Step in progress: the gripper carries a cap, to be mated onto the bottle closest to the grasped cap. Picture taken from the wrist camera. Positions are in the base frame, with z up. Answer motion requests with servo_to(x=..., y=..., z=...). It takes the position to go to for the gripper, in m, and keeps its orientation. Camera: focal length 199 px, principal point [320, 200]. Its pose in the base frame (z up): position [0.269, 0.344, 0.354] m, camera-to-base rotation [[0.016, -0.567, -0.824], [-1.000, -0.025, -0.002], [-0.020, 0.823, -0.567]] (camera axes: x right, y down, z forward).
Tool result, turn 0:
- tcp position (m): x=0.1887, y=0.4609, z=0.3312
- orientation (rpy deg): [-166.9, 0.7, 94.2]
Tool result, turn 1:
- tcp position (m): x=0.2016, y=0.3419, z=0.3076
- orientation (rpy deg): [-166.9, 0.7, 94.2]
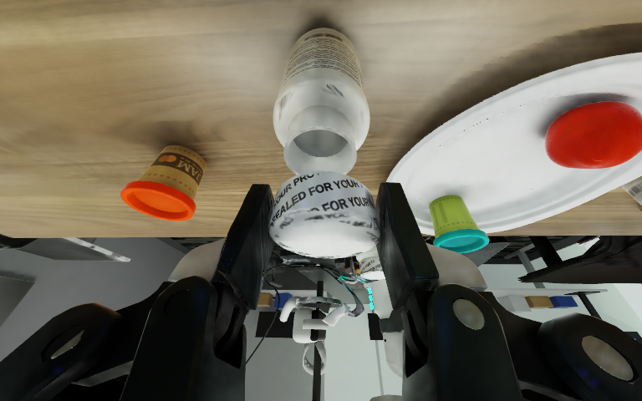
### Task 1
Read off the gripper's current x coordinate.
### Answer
0.2016

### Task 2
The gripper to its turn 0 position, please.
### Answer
servo_to(x=0.1887, y=0.4609, z=0.3312)

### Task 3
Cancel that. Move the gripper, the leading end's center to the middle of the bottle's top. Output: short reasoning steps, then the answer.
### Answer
Now at x=0.2016, y=0.3419, z=0.3076
Move by x=0.0070, y=0.0022, z=-0.0174
x: 0.2016 + 0.0070 = 0.2086
y: 0.3419 + 0.0022 = 0.3441
z: 0.3076 - 0.0174 = 0.2902
So: servo_to(x=0.2086, y=0.3441, z=0.2902)

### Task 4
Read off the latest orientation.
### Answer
[-166.9, 0.7, 94.2]
